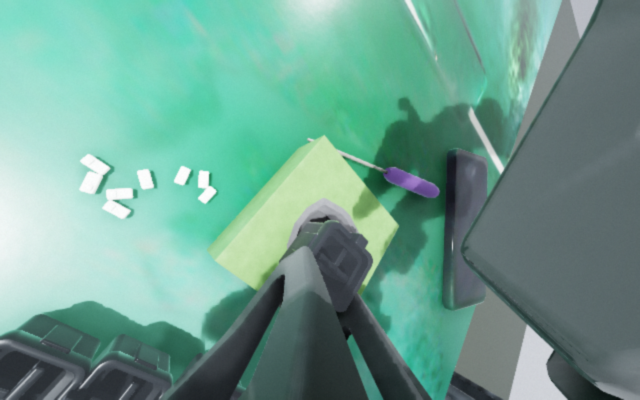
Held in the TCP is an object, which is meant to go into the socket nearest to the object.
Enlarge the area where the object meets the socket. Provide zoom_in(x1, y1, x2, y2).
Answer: zoom_in(210, 170, 390, 350)
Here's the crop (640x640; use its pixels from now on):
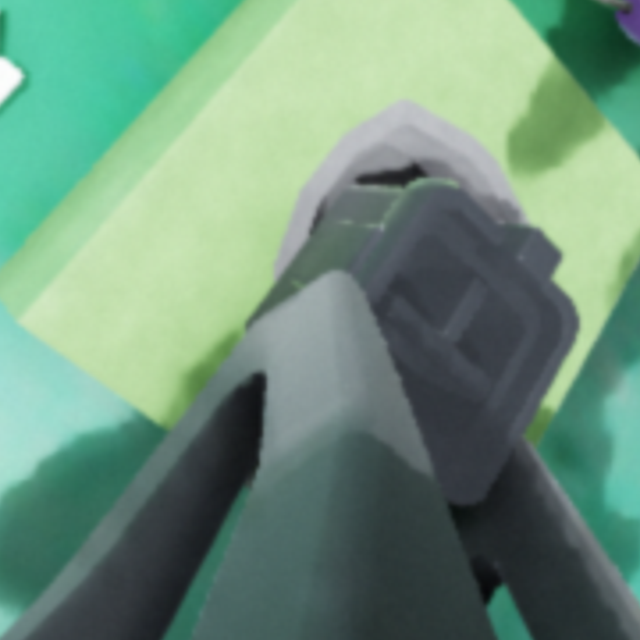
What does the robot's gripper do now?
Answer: Shift the object 10 mm toward the top of the picture and 8 mm away from the viewer. Then slide it straight in.
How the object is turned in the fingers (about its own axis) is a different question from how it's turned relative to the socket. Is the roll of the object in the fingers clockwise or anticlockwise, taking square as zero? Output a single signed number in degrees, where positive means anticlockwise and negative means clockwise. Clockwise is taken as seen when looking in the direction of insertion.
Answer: 1
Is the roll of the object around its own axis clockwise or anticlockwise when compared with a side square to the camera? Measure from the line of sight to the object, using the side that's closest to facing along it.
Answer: clockwise
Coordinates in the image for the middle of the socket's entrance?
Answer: (417, 253)
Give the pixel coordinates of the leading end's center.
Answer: (361, 311)
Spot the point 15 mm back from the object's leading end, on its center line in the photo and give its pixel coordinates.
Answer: (421, 331)
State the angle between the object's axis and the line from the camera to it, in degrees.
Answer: 31
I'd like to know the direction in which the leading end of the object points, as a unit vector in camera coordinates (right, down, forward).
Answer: [-0.52, 0.05, 0.85]
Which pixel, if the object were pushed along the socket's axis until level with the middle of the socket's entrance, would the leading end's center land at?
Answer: (354, 308)
